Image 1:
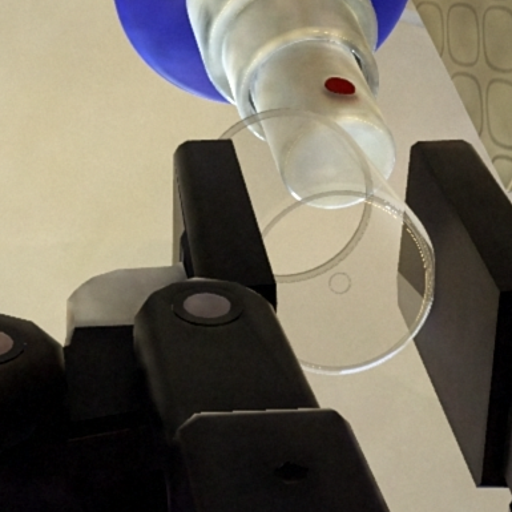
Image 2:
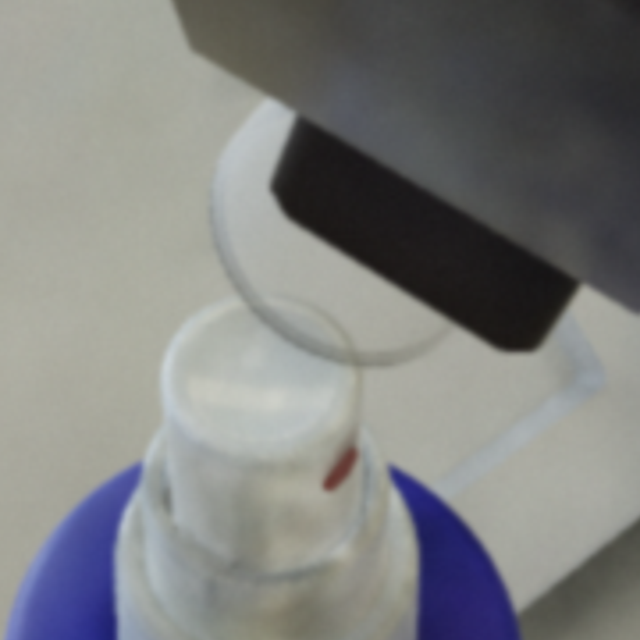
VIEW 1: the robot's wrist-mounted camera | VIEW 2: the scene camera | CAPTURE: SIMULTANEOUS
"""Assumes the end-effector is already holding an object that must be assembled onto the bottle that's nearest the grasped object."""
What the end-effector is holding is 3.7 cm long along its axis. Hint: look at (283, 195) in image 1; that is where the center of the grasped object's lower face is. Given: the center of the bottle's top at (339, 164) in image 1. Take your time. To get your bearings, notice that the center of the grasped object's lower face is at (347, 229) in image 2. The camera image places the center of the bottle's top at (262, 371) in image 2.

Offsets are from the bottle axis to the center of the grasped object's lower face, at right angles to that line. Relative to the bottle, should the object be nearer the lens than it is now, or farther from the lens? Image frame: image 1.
Farther
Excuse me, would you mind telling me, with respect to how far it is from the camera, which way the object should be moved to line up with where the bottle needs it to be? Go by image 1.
Farther from the camera
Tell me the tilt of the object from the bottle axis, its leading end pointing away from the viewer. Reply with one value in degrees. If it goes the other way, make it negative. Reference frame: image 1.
22
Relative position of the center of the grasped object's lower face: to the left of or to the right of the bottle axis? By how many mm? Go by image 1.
Left, 8.2 mm
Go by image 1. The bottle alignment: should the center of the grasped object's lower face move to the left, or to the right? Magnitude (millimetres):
Right, 8.2 mm
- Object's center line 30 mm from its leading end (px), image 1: (327, 264)
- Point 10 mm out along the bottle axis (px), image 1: (356, 209)
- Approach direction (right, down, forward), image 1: [-0.09, -0.54, 0.83]
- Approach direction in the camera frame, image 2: [0.00, 0.58, 0.82]
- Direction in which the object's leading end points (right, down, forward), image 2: [-0.36, 0.42, 0.84]
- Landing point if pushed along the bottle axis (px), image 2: (343, 295)
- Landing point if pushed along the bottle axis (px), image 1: (270, 154)
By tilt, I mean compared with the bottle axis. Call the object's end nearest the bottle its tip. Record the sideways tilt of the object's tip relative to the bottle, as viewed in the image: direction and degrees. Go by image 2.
Left, 21°
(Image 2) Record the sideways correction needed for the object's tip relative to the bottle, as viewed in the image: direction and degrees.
Right, 21°
